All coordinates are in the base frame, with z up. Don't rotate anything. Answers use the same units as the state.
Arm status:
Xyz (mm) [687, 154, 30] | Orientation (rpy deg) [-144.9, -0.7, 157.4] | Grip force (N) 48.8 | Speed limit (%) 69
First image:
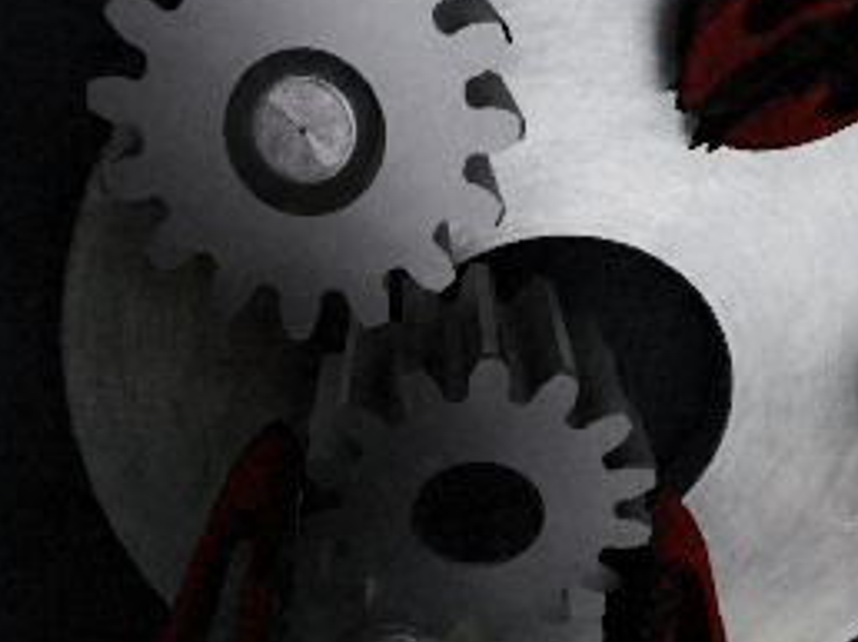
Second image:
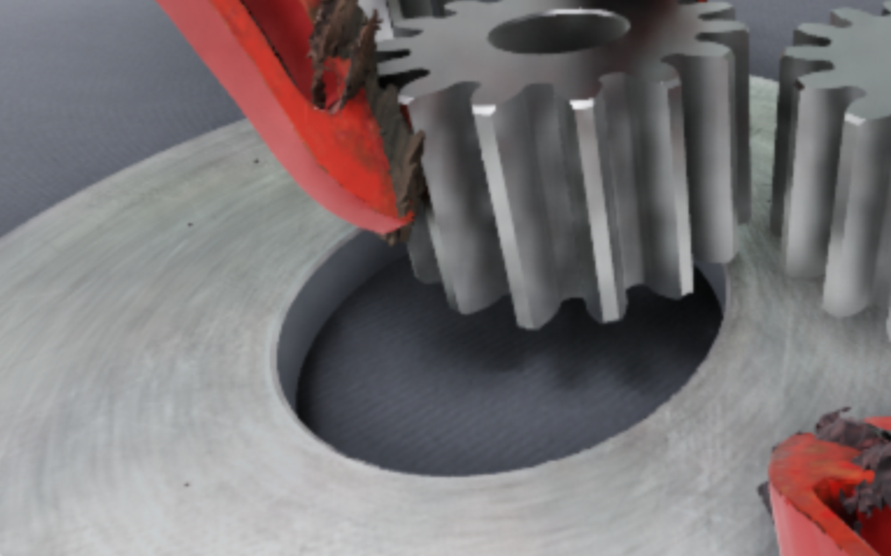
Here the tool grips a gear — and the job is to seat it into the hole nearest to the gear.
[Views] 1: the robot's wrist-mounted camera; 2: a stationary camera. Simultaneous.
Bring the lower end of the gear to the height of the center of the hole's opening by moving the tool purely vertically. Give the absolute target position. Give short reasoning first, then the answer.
Now at [687, 154, 30]
Move by [0, 0, -3]
x: 687 + 0 = 687
y: 154 + 0 = 154
z: 30 - 3 = 27
Final answer: [687, 154, 27]

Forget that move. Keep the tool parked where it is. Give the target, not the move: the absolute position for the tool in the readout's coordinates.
[687, 154, 30]
